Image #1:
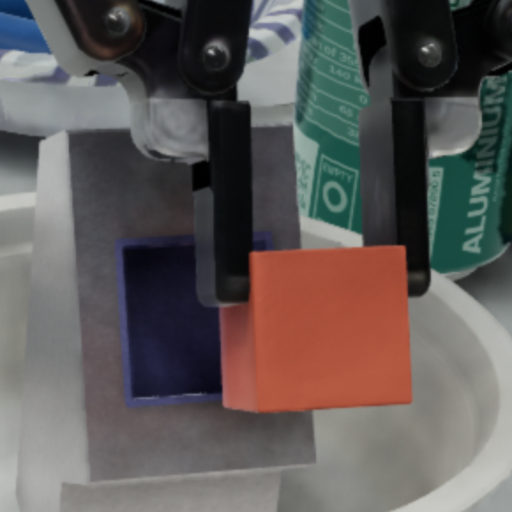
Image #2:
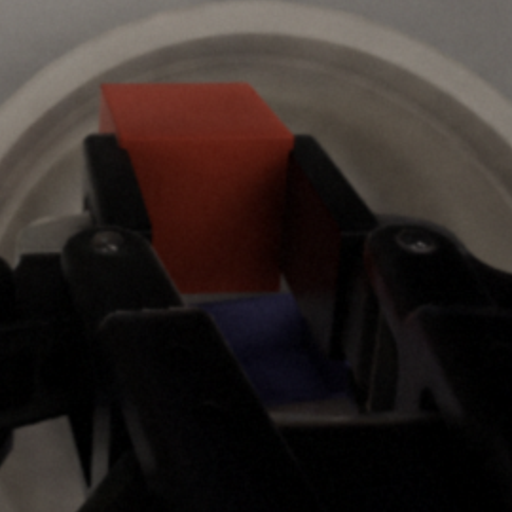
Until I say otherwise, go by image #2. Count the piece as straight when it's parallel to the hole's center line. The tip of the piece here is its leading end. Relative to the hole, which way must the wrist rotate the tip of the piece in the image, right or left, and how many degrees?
Right, 4.3 degrees
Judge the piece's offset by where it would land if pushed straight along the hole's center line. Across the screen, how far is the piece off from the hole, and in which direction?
13 mm to the left
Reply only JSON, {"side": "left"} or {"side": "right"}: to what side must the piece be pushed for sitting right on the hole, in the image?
{"side": "right"}
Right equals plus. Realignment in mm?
13 mm
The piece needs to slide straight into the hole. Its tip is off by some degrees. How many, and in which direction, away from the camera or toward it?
4.2 degrees, toward the camera.
